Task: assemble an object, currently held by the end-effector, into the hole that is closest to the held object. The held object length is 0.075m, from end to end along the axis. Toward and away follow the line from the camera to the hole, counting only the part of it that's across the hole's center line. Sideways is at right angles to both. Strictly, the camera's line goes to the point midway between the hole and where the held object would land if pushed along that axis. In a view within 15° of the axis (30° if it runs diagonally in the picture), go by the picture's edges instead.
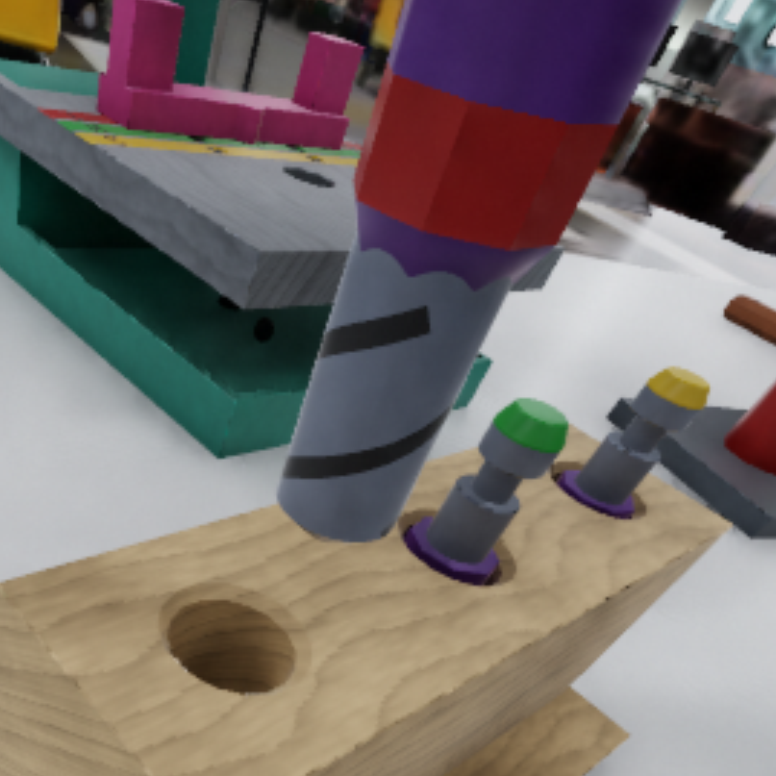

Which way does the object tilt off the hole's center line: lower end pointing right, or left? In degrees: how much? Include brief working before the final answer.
Lower end at (325, 531)
30 mm back along its center line: (481, 134)
If it were straight, that would be at (506, 139)
The difference has a component of 25.1 px left
At about 15.34 px/mm, that's 25.1 / 15.34 = 1.6 mm
Its tail end leans asin(1.6 / 30) = 3° that way, so its lower end points right
Answer: right, 3°

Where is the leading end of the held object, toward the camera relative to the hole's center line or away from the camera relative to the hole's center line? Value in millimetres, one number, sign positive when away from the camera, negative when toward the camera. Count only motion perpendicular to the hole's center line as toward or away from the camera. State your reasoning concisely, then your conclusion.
Lower end at (325, 531), hole at (236, 635)
Gap along the axis ≈ 17.1 mm
Pushed straight in, it lands at (269, 652)
Its miss has a component of 2.7 px toward the camera
Scale that way ≈ 5.33 px/mm
Offset = 2.7 / 5.33 = 0.5 mm
Answer: -0.5

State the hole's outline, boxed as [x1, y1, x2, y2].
[162, 586, 307, 691]

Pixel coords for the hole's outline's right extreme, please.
(306, 664)

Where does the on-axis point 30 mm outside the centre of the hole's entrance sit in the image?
(336, 381)
